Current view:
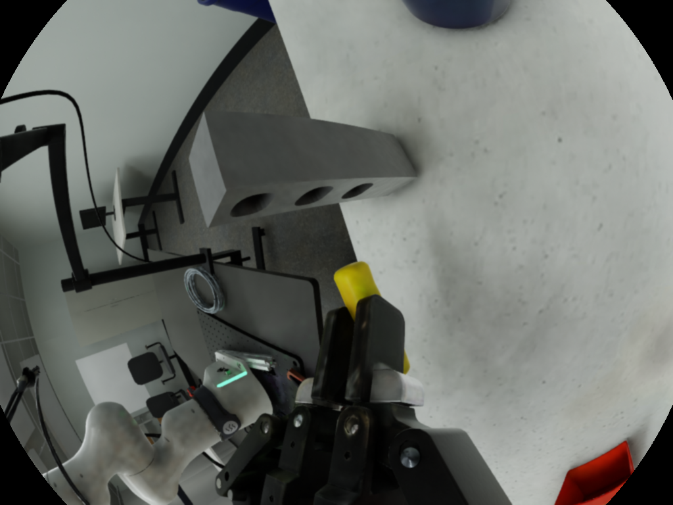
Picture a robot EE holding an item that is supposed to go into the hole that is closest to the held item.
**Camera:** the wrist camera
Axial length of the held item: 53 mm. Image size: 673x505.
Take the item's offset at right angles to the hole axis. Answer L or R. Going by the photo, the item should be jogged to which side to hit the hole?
L
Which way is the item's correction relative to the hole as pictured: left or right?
Left
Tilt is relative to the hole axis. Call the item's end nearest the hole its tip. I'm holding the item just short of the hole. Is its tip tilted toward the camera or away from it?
Toward the camera.
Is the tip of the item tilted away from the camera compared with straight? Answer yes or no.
no
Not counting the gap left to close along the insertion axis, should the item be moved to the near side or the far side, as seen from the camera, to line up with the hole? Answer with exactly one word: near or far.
near
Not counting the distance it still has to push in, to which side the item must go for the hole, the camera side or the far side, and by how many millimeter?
To the camera side, 3 mm.
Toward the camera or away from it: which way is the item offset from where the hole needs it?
Away
